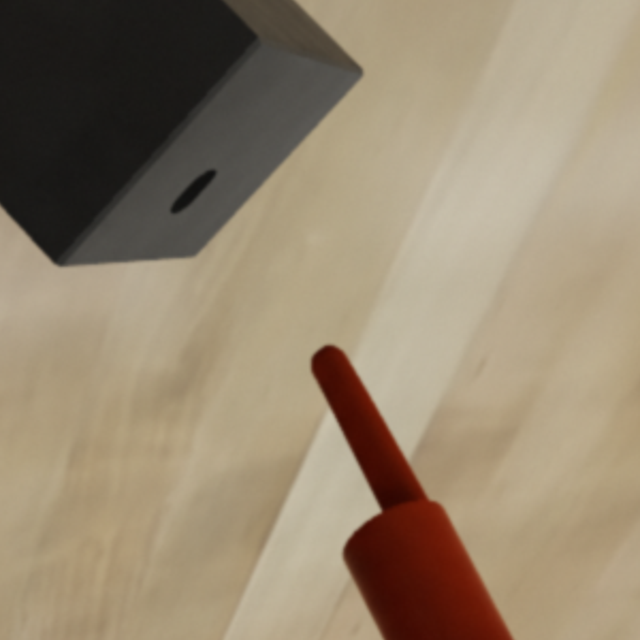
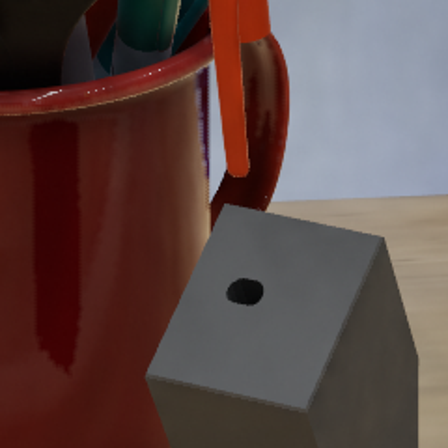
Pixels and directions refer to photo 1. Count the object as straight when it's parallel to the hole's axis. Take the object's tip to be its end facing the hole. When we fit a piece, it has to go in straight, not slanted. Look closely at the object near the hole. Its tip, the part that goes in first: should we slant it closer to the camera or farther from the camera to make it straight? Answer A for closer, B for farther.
A
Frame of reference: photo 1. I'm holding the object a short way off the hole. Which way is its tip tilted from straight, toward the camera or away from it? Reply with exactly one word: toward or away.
away
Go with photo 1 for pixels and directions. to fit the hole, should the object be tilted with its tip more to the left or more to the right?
left
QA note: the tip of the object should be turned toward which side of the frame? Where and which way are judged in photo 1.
Left
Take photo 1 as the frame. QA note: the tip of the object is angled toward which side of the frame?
Right
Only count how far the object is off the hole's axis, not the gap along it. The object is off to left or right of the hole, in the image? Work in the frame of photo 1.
Left
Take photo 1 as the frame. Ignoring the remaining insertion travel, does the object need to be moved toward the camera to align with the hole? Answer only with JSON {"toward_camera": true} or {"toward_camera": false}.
{"toward_camera": false}
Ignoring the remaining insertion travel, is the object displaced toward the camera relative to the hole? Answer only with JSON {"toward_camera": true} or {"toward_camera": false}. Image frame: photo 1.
{"toward_camera": true}
